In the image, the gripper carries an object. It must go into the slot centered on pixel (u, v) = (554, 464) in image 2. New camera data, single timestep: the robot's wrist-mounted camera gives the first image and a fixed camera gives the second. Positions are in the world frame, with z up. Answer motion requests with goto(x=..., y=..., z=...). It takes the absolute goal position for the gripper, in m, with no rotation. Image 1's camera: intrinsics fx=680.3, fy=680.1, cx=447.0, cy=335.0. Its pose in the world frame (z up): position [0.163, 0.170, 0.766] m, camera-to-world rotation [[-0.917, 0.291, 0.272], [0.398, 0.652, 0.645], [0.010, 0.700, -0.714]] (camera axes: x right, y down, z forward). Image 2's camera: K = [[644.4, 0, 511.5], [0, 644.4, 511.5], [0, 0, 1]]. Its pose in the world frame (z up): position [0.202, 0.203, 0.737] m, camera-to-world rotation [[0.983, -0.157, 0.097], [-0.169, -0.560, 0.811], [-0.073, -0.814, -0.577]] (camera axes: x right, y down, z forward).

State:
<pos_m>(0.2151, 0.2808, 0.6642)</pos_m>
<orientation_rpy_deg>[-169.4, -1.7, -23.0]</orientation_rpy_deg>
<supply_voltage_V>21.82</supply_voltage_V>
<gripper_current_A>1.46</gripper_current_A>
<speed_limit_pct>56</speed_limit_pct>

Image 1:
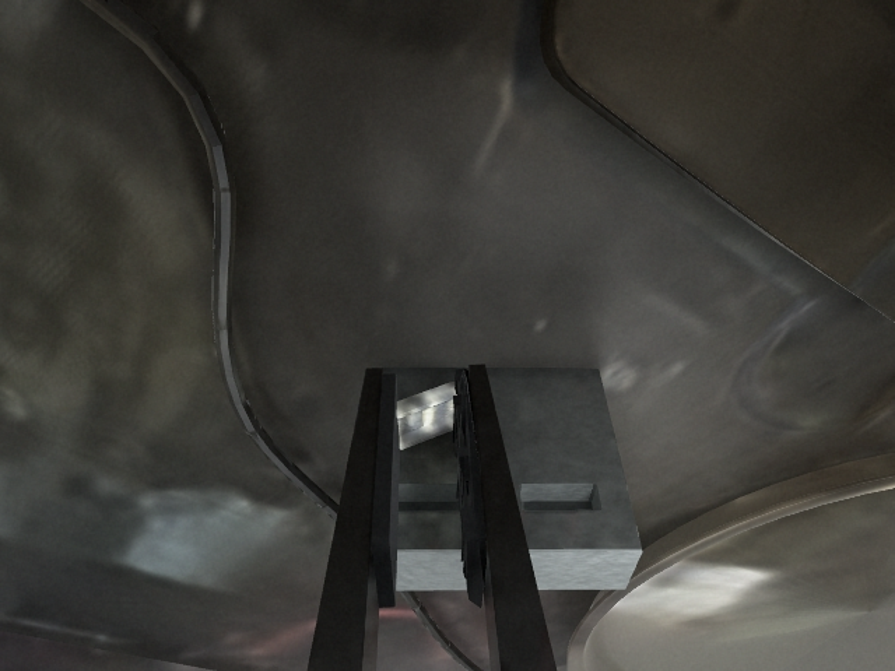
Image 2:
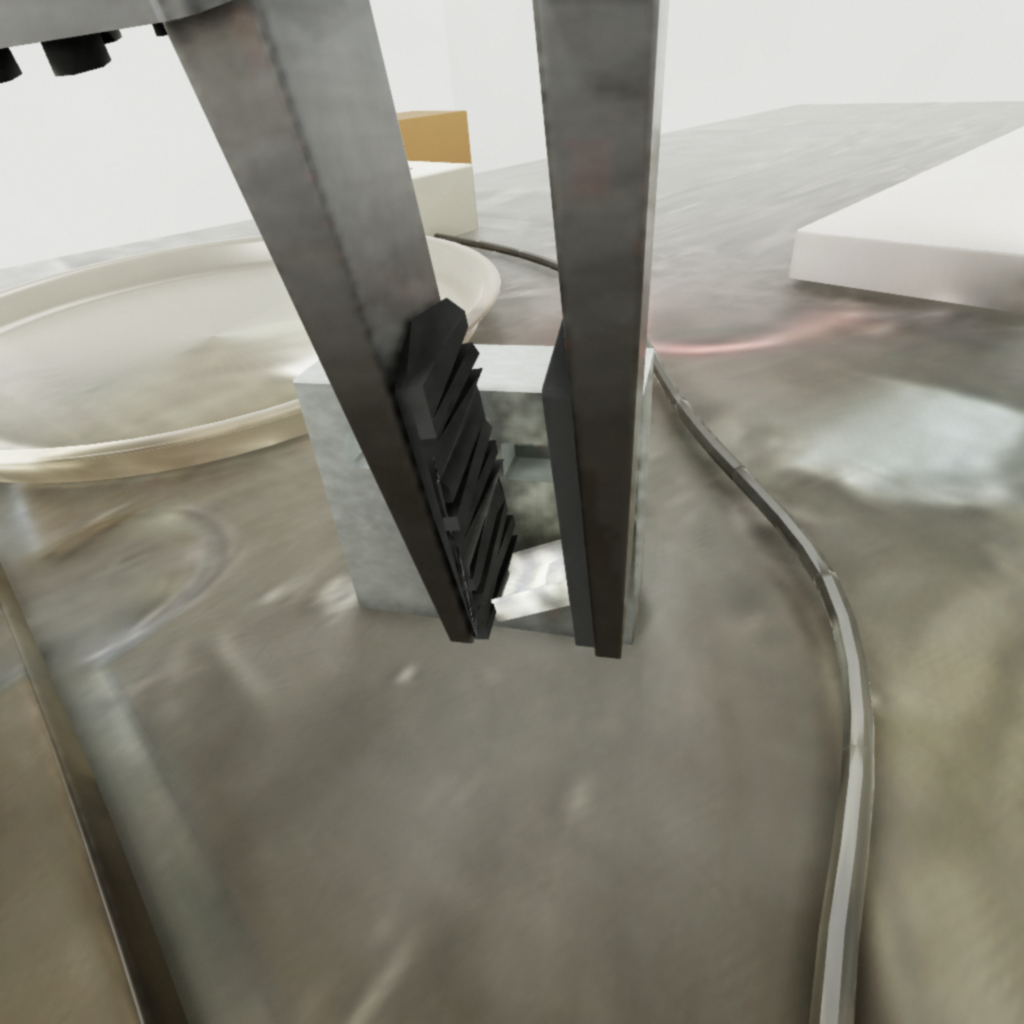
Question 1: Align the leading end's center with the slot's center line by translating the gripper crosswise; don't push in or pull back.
goto(x=0.2144, y=0.2811, z=0.6758)
